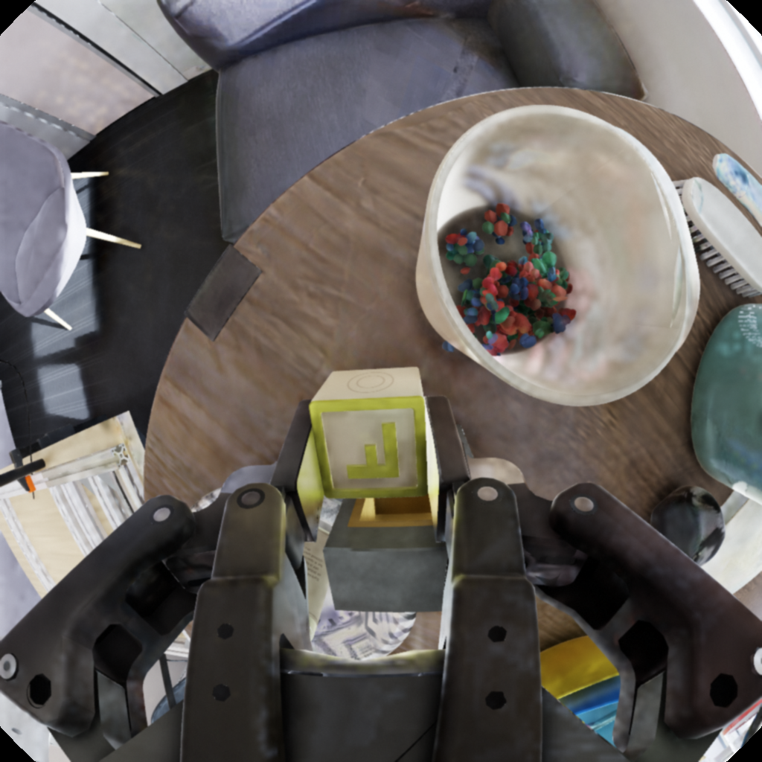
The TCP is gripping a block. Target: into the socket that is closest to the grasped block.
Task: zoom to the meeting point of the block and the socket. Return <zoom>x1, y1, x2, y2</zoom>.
<zoom>200, 320, 530, 650</zoom>
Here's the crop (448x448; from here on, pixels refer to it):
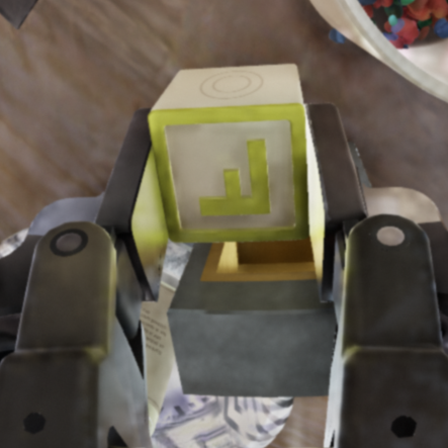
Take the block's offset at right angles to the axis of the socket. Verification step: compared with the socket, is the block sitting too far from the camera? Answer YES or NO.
NO
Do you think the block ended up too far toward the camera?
Yes
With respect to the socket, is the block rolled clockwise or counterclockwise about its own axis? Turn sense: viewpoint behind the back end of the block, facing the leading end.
counterclockwise
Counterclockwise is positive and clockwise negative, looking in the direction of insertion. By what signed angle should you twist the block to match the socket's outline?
-2°
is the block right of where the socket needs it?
no
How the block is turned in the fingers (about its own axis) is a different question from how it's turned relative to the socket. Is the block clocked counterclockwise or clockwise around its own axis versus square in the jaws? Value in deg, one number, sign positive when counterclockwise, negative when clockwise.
-3
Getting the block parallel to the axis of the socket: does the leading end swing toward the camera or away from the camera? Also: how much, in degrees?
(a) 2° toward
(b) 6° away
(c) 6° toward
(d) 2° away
c
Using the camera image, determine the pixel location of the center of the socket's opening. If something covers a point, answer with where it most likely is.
[285, 237]
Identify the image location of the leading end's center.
[243, 204]
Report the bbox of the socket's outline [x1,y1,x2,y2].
[216, 207, 353, 273]
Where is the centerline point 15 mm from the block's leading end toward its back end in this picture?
[238, 145]
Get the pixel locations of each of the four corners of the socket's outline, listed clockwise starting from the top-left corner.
[233, 211], [340, 207], [353, 269], [216, 273]
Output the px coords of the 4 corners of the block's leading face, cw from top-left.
[192, 175], [302, 171], [309, 240], [169, 243]
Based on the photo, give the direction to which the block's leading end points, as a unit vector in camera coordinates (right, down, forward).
[0.07, 0.96, 0.28]
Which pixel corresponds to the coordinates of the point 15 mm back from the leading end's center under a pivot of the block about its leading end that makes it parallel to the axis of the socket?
[238, 142]
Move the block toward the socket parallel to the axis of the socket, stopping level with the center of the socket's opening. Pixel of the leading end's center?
[246, 246]
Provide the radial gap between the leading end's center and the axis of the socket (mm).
10.2
